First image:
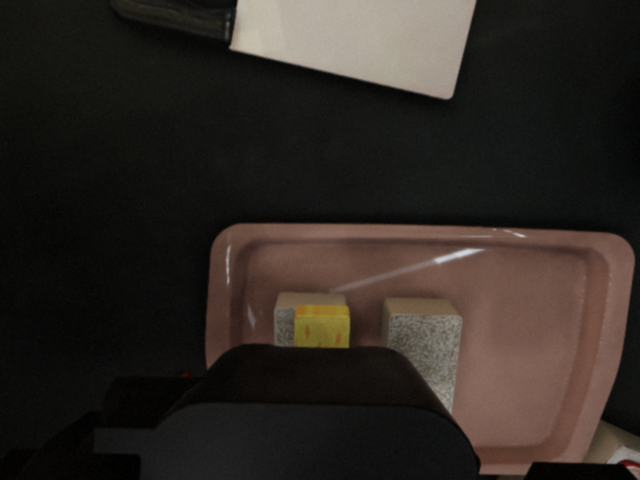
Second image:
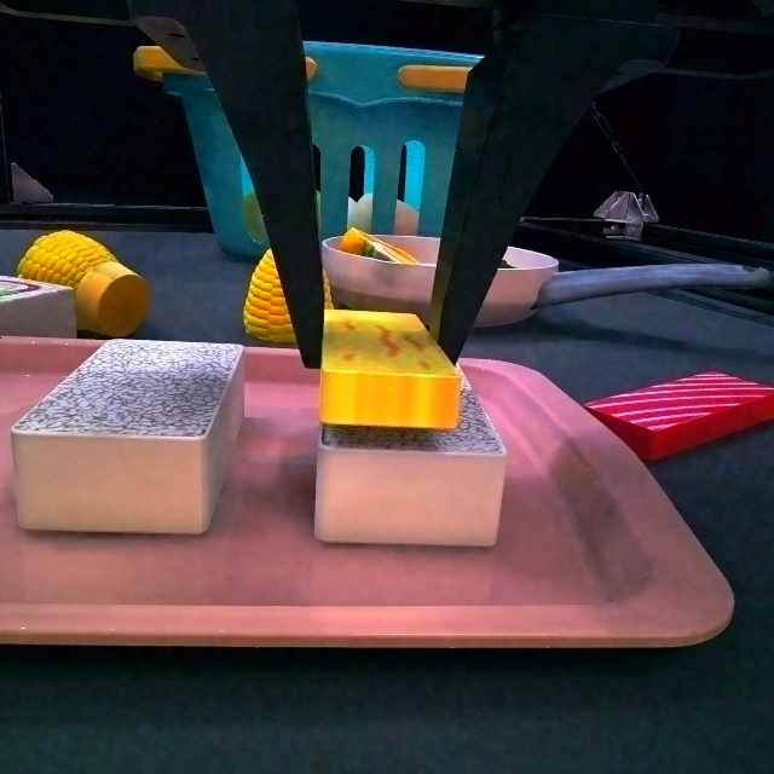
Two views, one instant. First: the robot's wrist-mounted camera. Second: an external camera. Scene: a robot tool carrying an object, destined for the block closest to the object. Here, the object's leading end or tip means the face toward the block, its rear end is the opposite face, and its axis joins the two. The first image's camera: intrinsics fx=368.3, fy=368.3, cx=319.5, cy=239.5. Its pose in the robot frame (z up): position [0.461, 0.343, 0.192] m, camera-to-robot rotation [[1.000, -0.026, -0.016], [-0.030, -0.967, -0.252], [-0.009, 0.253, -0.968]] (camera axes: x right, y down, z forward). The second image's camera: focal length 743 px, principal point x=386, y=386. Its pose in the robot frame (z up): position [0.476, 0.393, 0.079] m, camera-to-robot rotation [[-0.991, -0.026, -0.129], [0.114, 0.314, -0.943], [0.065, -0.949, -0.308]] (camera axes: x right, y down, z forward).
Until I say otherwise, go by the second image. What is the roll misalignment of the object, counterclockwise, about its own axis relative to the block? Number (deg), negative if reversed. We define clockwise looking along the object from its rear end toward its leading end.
1

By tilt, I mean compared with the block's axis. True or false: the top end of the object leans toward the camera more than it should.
False

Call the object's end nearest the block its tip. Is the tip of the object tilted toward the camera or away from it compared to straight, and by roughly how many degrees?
Toward the camera, 4°

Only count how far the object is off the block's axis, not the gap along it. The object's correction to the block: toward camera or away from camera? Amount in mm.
Away from camera, 3 mm.

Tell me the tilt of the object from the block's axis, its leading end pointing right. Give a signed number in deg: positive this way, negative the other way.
0
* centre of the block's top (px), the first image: x=309, y=370
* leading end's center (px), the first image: x=321, y=370
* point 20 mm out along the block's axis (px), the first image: x=307, y=395
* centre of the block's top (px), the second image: x=401, y=391
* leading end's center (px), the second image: x=376, y=380
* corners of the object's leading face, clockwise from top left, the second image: x=321, y=346, x=413, y=351, x=460, y=432, x=318, y=426
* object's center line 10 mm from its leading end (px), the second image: x=379, y=337
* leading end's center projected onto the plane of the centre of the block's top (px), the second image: x=375, y=393
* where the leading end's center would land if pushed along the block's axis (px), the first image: x=321, y=366
